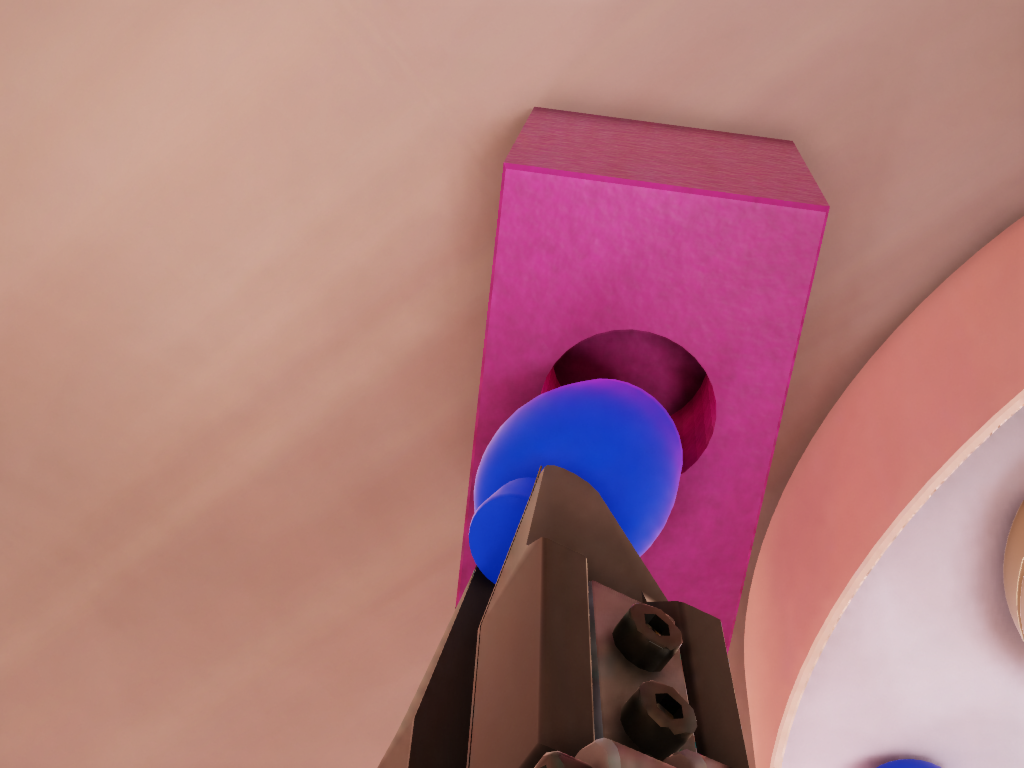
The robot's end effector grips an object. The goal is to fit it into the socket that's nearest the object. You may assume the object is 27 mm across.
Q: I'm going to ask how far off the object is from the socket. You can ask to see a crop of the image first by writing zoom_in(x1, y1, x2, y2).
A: zoom_in(490, 280, 840, 630)
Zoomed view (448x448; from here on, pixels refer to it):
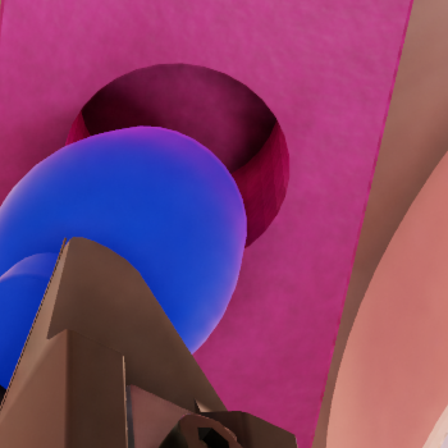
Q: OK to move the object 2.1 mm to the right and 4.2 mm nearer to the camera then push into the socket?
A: Not yet. Swing the object's back end 15 deg to the right and 8 deg further from the camera, pivoting on its leading end. Then make that move, and guide it straight in.
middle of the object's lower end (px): (155, 216)
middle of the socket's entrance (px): (175, 169)
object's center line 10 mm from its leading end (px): (129, 241)
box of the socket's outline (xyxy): [62, 63, 289, 268]
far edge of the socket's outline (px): (169, 268)
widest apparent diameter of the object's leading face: 193 px
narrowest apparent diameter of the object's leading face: 174 px
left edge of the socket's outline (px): (62, 161)
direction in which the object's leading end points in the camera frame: [0.37, -0.24, 0.90]
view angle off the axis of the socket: 24 deg
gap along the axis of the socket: 5.0 mm
